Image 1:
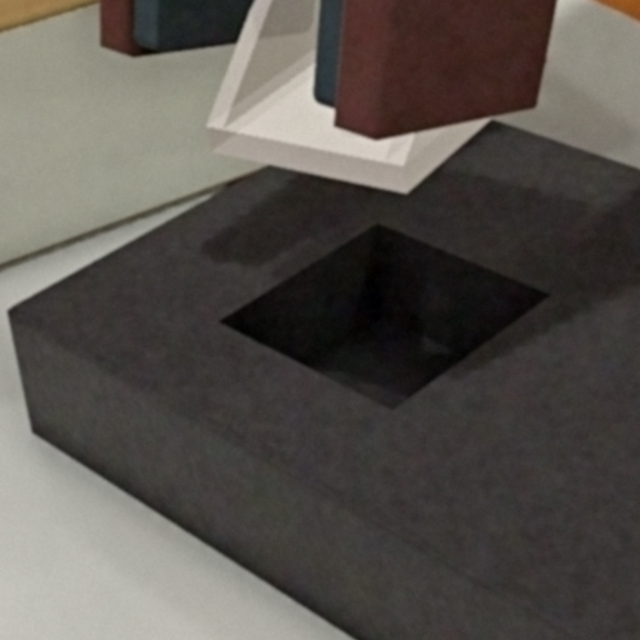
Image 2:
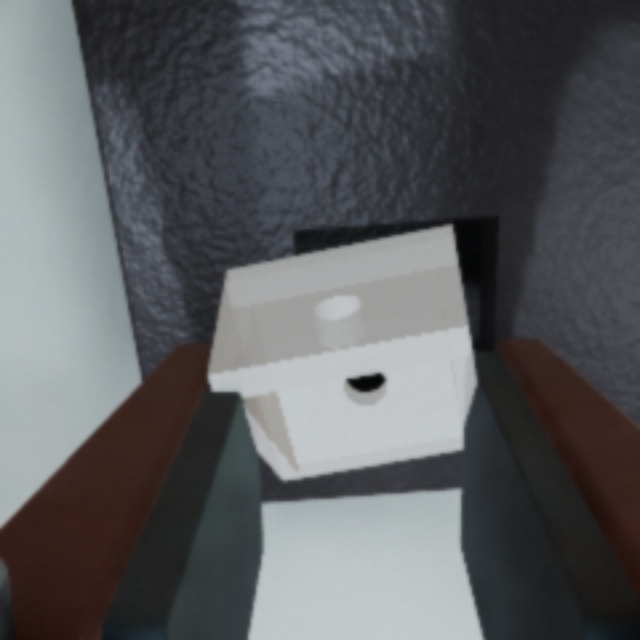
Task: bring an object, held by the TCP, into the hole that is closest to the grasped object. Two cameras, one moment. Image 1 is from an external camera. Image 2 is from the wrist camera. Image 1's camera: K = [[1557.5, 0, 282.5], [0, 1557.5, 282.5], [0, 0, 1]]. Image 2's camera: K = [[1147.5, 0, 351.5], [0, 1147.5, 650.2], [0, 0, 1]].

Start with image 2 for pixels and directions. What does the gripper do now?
Tilt the object's tail end 3 deg to the right, pivoting on its leading end. Turn it 9 deg clockwise, as seen from its tail end. Shift the object 4 mm to the right and 5 mm away from the viewer. Then guide it straight in.

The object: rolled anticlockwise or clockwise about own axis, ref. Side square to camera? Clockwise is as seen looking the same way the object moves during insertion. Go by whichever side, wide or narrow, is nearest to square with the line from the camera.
Anticlockwise
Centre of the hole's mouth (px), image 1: [384, 308]
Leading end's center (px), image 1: [372, 117]
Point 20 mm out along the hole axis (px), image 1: [375, 117]
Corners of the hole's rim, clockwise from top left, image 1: [217, 321], [377, 223], [551, 294], [392, 410]
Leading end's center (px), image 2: [361, 355]
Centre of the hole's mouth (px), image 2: [398, 325]
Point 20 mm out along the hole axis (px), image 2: [415, 413]
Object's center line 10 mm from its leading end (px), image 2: [362, 408]
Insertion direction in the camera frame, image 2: [-0.06, -0.65, 0.76]
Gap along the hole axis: 17 mm
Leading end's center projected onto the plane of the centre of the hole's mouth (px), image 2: [352, 286]
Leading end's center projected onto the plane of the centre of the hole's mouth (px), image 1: [379, 269]
